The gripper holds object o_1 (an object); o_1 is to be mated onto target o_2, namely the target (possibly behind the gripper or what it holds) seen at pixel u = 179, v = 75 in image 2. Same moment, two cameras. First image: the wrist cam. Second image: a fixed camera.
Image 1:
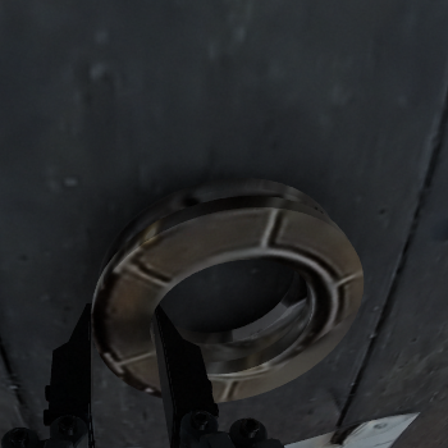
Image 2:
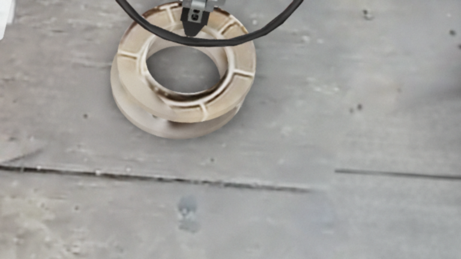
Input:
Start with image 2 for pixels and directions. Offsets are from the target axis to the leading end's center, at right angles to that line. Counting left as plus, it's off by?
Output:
-5.5 mm
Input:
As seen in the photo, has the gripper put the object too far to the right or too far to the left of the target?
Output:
It has put it too far to the right.
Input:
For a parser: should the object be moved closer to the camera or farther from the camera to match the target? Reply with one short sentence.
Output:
It should be moved closer to the camera.
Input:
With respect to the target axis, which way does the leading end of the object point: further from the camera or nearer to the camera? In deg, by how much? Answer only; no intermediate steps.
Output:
nearer, 0.2°
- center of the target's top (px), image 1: [227, 294]
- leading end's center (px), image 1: [229, 310]
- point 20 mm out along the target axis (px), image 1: [237, 330]
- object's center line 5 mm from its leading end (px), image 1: [232, 319]
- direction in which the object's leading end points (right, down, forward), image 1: [-0.16, -0.46, 0.88]
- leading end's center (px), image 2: [186, 63]
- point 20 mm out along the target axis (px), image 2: [179, 60]
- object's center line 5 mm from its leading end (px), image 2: [187, 59]
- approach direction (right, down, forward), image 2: [-0.02, 0.51, 0.86]
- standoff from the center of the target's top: 13.9 mm
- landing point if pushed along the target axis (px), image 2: [186, 73]
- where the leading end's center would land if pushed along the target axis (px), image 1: [222, 285]
